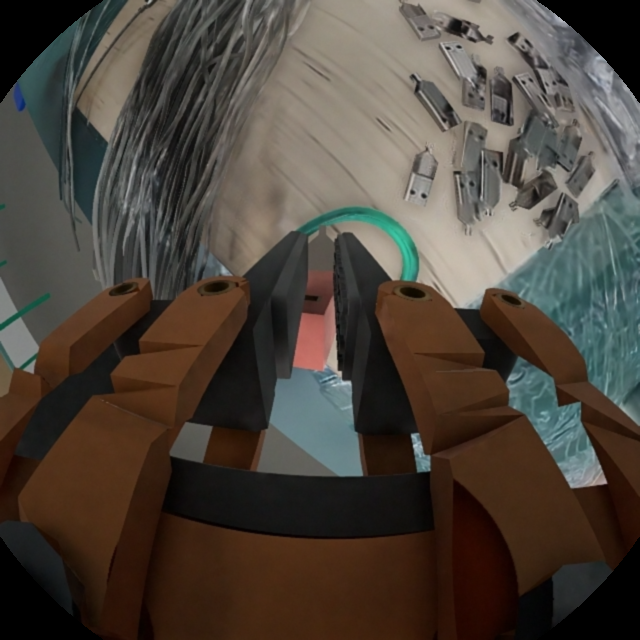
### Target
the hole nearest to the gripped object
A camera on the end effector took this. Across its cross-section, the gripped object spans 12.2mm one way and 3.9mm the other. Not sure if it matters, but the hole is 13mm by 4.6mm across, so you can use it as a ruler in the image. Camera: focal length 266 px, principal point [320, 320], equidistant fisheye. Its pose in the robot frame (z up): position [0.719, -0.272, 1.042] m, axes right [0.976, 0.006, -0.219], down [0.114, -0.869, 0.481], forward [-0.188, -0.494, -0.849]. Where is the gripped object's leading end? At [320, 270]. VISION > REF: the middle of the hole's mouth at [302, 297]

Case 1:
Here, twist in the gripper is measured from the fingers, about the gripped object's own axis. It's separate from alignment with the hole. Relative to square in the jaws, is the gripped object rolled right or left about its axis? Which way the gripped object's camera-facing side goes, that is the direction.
left
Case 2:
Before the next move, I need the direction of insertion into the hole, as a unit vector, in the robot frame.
[0.00, -1.00, 0.00]
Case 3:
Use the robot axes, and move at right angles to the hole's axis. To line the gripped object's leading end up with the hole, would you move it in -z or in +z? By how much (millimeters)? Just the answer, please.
+z, 2 mm
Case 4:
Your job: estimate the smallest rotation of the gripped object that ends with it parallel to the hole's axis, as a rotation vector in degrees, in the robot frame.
[17, 0, -2]
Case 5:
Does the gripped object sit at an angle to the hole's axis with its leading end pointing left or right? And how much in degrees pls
left, 1.9°
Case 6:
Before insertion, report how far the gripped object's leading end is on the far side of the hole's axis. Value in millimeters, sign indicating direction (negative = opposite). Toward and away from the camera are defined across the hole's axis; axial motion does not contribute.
1
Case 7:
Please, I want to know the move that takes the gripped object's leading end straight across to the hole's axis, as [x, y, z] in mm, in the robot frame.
[-7.0, 0.0, 2.4]
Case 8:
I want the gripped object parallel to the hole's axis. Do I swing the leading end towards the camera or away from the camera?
away
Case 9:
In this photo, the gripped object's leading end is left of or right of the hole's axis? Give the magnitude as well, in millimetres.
right, 7 mm
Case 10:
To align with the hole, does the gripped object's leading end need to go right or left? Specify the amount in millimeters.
left, 7 mm
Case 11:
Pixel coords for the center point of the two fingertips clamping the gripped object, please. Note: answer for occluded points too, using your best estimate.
[320, 258]
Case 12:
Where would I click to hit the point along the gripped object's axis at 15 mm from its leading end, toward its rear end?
[321, 234]
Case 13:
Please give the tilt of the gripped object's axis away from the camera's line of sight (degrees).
88.3°
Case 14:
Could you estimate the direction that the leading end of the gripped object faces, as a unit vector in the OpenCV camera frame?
[-0.03, 0.98, 0.21]
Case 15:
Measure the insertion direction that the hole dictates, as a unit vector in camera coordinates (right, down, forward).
[-0.01, 0.87, 0.49]
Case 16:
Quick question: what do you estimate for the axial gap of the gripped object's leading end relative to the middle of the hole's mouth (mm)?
12 mm
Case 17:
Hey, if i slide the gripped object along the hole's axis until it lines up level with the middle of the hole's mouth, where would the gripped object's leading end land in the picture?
[320, 296]
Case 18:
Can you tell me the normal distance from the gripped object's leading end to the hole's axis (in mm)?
7 mm
